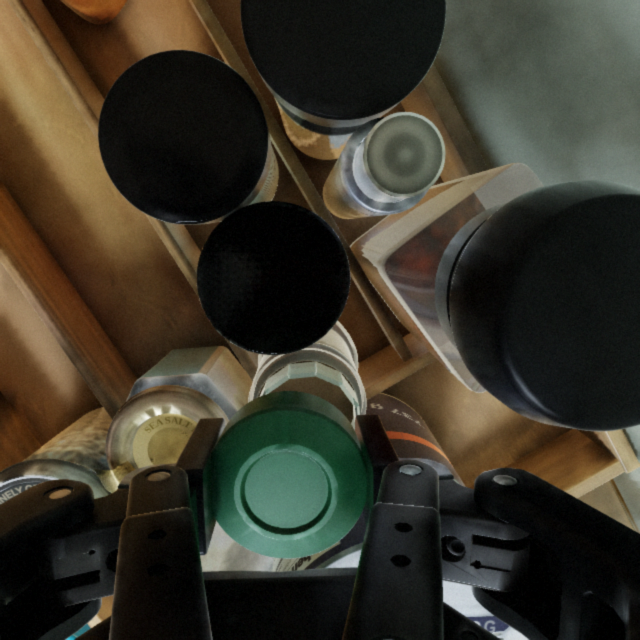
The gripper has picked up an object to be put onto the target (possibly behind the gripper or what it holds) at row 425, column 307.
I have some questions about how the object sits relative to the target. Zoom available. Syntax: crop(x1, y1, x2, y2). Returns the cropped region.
crop(170, 300, 400, 530)
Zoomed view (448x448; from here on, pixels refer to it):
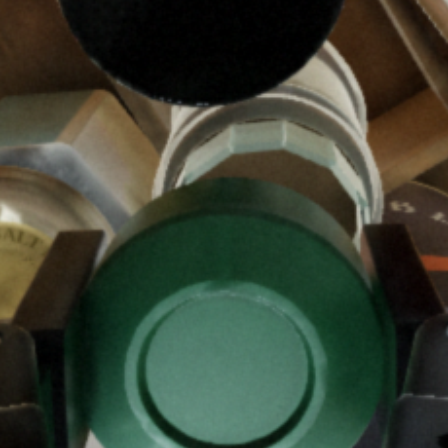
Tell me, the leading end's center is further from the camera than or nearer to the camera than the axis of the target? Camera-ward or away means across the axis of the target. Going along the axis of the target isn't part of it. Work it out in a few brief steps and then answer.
Leading end at [232, 310], target at [267, 243]
Gap along the axis ≈ 20.9 mm
Pushed straight on, it lands at [235, 255]
Its miss has a component of 11.7 px further from the camera
Scale that way ≈ 5.85 px/mm
Offset = 11.7 / 5.85 = 2.0 mm
Final answer: further
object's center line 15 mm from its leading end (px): [227, 361]
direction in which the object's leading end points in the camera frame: [-0.02, -0.18, 0.98]
